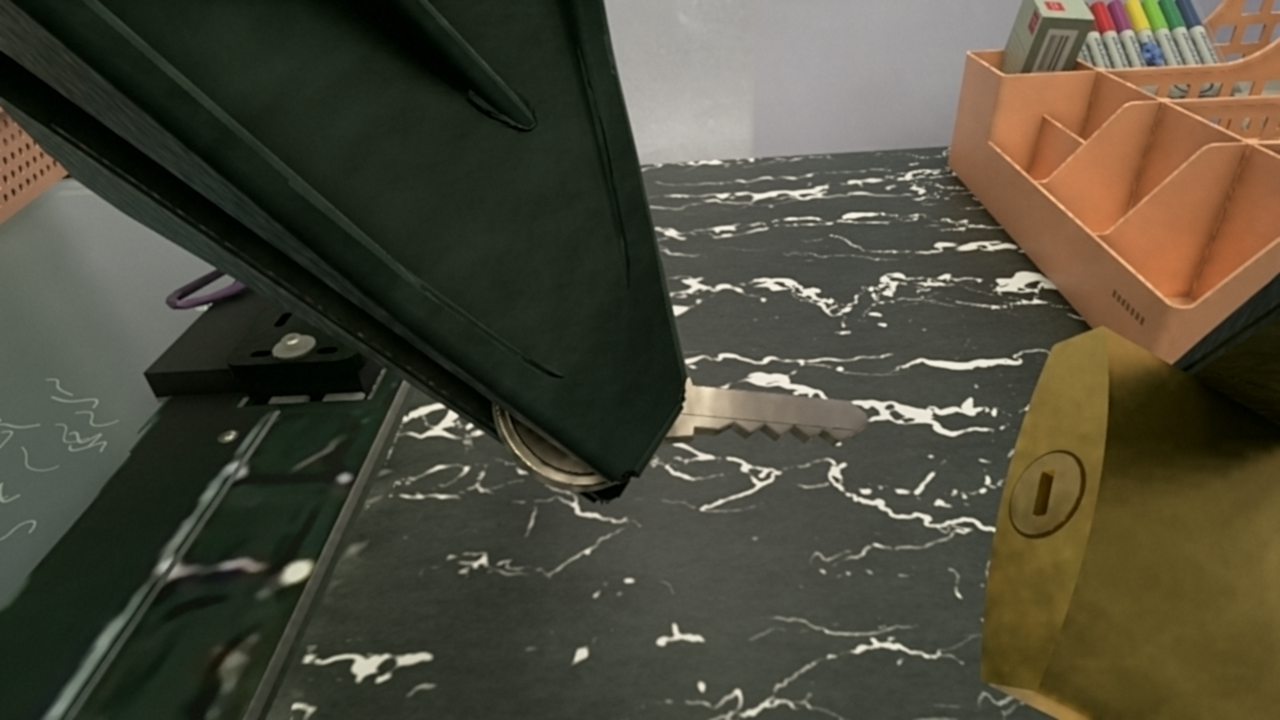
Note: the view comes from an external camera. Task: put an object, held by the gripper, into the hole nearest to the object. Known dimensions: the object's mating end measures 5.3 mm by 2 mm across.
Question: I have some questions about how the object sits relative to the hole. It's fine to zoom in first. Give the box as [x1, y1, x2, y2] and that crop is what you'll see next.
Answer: [630, 140, 1160, 670]
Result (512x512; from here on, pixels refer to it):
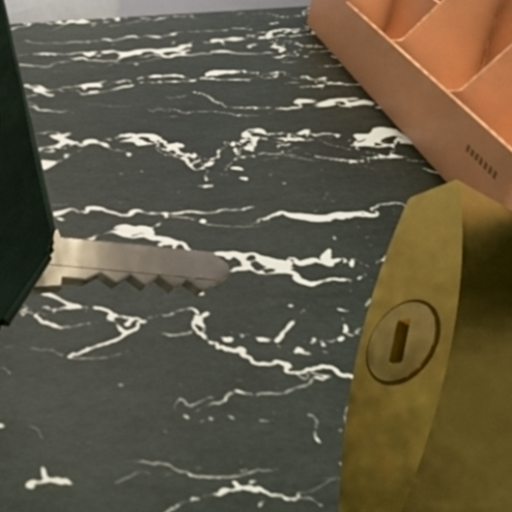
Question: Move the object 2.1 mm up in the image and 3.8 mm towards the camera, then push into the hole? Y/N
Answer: No. That move goes the wrong way. Swing the object's tail end 20 degrees up in the image and 9 degrees away from the camera, pivoting on its leading end. Roll it 12 degrees clockwise, as seen from its tail end. Shift the object 2.1 mm up in the image and 3.8 mm away from the camera. Then push it straight in.
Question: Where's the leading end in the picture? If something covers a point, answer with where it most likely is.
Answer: [225, 271]
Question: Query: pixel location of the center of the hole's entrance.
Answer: [399, 341]
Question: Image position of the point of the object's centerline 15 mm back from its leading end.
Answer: [107, 260]
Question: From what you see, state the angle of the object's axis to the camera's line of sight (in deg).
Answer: 59
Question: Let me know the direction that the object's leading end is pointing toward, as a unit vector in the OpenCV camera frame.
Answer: [0.97, 0.10, 0.23]
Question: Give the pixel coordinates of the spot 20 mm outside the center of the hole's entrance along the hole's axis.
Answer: [267, 272]
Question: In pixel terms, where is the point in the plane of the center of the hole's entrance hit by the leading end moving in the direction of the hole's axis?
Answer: [409, 365]
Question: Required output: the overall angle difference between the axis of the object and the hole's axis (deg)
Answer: 22
